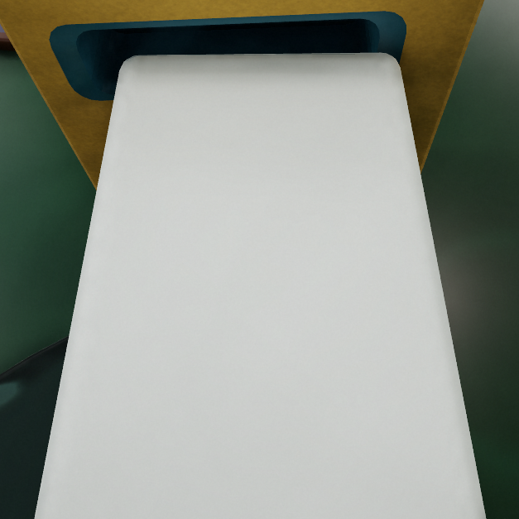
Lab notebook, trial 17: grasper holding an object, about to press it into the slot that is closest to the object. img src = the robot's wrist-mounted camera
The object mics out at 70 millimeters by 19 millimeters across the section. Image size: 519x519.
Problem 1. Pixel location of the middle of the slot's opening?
(229, 60)
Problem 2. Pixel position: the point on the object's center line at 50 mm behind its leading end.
(259, 238)
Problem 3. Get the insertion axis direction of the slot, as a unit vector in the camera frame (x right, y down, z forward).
[0.00, -0.88, 0.47]
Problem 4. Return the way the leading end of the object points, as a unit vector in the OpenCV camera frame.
[0.00, -0.83, 0.55]
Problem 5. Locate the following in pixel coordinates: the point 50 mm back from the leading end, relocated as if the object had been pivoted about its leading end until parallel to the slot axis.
(261, 248)
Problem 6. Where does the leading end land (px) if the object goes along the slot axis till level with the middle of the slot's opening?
(259, 69)
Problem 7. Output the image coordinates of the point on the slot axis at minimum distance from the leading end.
(228, 64)
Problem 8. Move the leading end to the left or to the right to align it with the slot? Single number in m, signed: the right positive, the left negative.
-0.0079
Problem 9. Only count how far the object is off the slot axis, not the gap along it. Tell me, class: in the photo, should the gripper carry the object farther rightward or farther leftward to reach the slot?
It should carry it farther leftward.
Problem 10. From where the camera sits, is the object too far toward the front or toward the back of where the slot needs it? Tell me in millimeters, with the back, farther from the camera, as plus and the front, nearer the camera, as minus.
+3.4 mm
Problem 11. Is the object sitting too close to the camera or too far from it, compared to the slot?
Too far
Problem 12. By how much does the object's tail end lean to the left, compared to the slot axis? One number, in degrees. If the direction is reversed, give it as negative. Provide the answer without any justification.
1
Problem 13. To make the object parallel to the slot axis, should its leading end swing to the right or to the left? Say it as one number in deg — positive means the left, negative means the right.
1
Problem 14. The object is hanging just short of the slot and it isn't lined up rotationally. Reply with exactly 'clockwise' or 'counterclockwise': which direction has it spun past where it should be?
clockwise
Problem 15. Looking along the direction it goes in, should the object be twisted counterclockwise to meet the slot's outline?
Yes.
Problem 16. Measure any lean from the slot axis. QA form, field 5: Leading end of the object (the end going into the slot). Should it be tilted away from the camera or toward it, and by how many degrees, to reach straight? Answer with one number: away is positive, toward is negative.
-5°
